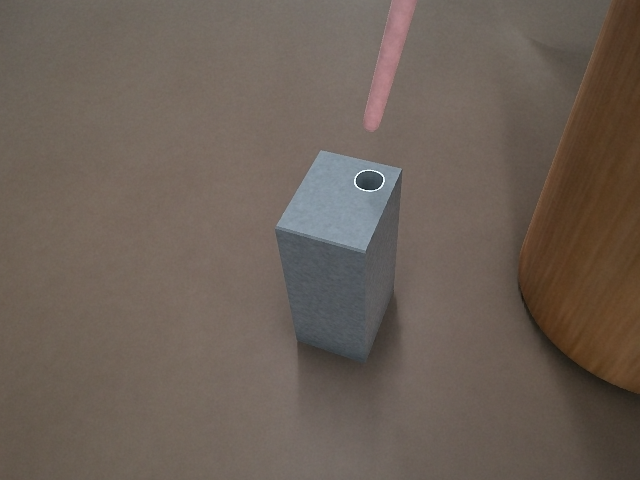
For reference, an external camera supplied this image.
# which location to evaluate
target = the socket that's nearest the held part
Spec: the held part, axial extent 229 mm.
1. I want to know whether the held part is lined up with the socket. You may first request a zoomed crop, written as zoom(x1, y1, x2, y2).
zoom(210, 20, 450, 260)
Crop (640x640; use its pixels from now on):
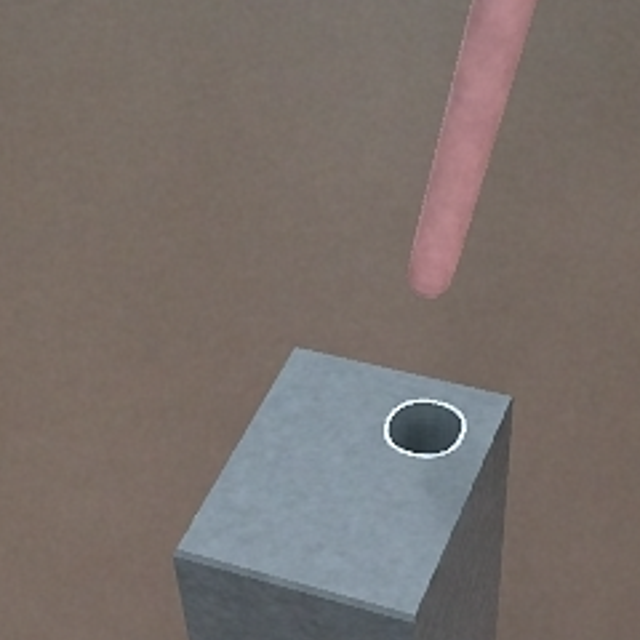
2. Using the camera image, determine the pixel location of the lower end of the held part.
[424, 293]
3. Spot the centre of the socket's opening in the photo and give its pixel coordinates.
[424, 427]
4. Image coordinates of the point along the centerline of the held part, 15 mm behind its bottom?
[464, 147]
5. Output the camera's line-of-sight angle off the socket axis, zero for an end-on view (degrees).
45°
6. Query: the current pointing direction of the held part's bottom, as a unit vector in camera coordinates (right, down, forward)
[-0.15, 0.66, 0.74]
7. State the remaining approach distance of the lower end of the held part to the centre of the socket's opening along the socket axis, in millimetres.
17.2 mm
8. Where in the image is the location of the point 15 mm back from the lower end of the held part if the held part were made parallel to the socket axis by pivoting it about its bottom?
[426, 151]
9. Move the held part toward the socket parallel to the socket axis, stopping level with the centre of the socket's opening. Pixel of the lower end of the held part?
[423, 428]
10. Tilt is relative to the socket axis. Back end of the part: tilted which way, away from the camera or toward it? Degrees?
Away from the camera, 4°
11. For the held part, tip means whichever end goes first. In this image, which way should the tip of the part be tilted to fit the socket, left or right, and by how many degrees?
Right, 12 degrees
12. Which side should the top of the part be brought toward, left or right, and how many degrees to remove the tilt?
Left, 12°
